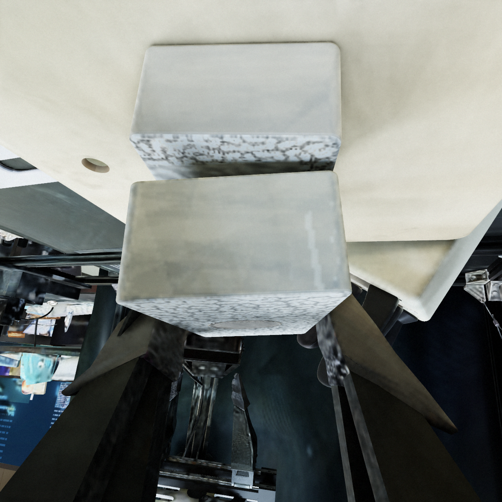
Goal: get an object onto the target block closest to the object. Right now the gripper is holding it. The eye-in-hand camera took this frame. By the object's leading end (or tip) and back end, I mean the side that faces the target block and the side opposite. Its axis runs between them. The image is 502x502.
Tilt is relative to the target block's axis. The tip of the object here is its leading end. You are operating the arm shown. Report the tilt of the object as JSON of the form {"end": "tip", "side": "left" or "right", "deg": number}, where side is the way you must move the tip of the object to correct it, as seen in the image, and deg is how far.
{"end": "tip", "side": "right", "deg": 6}
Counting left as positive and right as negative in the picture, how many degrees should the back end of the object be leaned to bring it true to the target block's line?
6°
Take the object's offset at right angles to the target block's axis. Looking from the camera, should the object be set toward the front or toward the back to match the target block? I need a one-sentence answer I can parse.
It should be set toward the front.
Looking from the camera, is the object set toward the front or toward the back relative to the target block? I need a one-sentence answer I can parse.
It is set toward the back.
